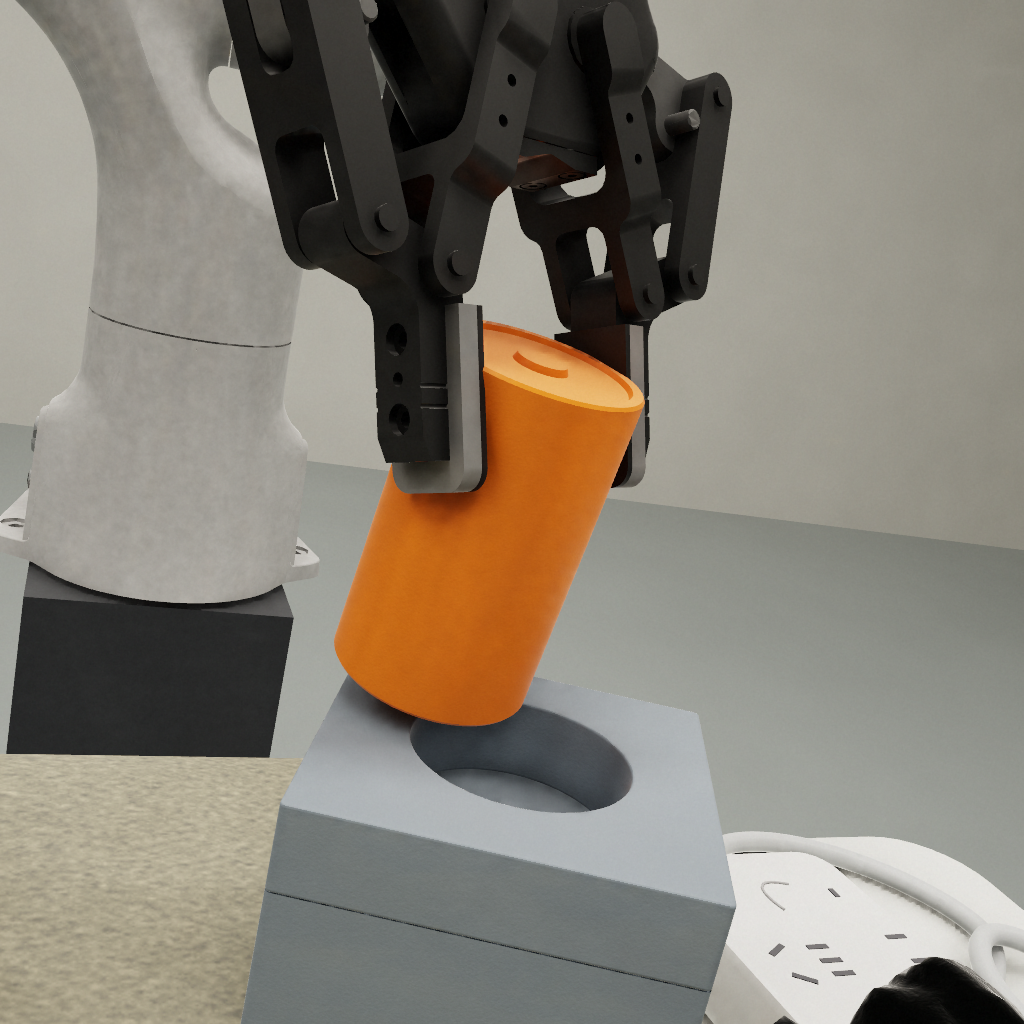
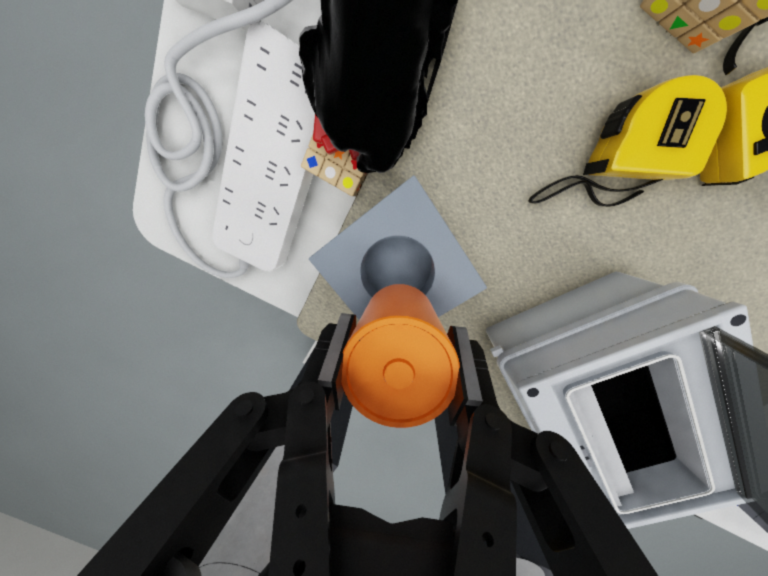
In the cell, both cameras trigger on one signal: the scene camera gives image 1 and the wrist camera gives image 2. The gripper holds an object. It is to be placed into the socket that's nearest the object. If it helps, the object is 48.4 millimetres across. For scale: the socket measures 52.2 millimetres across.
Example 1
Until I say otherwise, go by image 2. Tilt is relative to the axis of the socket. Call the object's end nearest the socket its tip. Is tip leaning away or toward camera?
away
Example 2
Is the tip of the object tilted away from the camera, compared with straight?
Yes
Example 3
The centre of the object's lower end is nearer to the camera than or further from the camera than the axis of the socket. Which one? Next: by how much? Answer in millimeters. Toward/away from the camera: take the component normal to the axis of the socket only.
Further, 30.1 mm
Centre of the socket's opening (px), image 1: x=522, y=750
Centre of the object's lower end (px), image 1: x=430, y=666
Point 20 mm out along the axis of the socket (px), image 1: x=540, y=672
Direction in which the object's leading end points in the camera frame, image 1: [-0.33, 0.87, 0.36]
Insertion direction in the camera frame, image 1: [-0.21, 0.94, 0.26]
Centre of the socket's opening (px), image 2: x=397, y=273
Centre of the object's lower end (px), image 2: x=399, y=317
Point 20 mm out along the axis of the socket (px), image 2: x=396, y=282
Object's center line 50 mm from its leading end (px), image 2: x=399, y=344
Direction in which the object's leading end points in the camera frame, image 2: [0.06, -0.17, 0.98]
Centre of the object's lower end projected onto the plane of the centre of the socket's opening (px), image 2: x=399, y=312
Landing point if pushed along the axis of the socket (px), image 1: x=423, y=698
